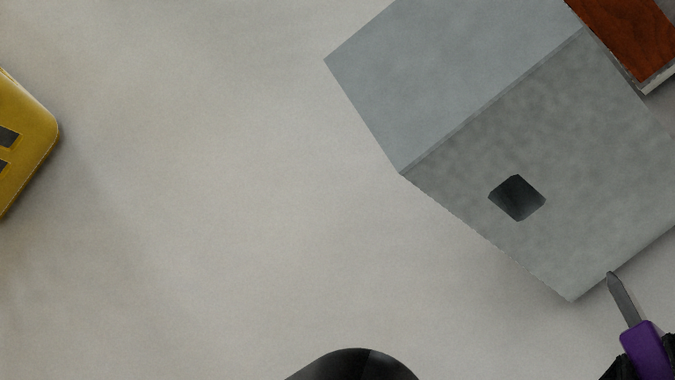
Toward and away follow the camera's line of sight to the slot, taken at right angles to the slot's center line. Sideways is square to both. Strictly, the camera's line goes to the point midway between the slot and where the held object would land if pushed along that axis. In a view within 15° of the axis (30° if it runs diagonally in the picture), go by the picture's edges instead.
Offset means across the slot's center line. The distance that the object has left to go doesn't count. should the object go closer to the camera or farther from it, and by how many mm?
farther from the camera, 1.5 mm
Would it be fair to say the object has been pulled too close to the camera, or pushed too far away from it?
pulled
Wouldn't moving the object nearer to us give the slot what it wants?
No
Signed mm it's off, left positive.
-8.1 mm
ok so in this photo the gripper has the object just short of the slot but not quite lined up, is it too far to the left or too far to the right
too far to the right
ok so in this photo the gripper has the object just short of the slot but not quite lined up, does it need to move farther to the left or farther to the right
farther to the left
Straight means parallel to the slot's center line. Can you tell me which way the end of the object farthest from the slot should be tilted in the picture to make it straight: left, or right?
Right
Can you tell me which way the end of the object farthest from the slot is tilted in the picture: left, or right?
Left
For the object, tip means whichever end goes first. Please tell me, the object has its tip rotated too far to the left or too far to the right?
Too far to the right.
